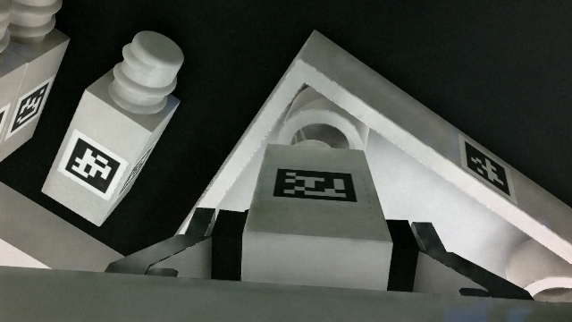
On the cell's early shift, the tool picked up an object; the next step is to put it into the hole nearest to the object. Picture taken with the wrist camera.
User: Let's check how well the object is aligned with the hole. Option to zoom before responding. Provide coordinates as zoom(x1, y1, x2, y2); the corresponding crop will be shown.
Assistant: zoom(150, 2, 470, 322)
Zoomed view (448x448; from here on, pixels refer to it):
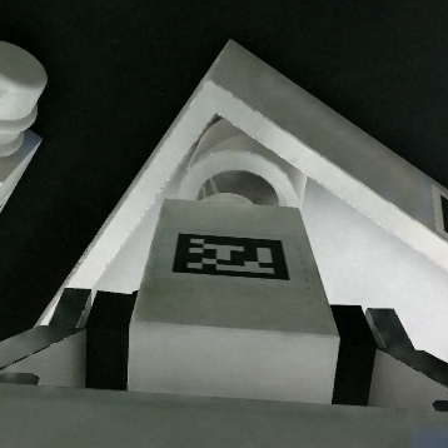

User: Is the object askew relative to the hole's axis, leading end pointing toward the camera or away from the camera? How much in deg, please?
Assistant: Away, 15°

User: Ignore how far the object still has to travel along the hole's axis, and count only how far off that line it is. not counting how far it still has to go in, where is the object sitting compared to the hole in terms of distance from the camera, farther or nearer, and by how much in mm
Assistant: farther, 3.6 mm

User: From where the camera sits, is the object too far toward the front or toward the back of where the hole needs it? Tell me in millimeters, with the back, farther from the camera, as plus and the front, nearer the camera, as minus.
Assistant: +3.6 mm

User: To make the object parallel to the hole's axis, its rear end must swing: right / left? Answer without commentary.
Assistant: Left

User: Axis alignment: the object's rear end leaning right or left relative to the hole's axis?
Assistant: Right

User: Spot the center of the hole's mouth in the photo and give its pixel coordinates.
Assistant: (240, 210)

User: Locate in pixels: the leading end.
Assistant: (225, 229)

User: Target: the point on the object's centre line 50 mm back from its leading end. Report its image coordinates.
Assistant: (226, 312)

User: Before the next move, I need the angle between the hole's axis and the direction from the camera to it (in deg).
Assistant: 32°

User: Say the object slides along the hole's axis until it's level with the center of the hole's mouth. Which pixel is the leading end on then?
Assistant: (229, 219)
